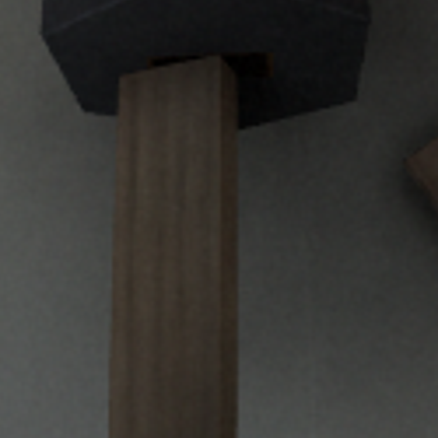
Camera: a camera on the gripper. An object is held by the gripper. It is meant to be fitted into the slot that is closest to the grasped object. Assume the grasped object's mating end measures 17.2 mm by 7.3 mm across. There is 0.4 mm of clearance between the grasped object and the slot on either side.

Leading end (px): [177, 74]
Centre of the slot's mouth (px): [211, 67]
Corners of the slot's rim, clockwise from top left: [150, 58], [267, 53], [268, 77], [158, 81]
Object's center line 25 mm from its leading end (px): [175, 218]
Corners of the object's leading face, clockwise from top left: [118, 75], [219, 52], [237, 74], [139, 94]
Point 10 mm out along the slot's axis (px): [211, 122]
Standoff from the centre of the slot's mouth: 1.3 mm
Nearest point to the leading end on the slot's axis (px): [211, 74]
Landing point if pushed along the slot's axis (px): [177, 67]
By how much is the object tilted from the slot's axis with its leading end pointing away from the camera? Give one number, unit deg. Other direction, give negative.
1
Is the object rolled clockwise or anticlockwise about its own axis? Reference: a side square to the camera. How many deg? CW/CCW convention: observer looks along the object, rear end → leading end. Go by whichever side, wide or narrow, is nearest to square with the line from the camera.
25° anticlockwise
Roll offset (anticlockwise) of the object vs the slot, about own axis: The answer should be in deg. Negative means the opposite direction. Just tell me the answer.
18
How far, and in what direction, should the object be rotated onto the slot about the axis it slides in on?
18 degrees clockwise
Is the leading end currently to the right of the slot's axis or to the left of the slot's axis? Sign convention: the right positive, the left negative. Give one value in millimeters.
-5.3
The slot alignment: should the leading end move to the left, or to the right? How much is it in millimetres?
5.3 mm right
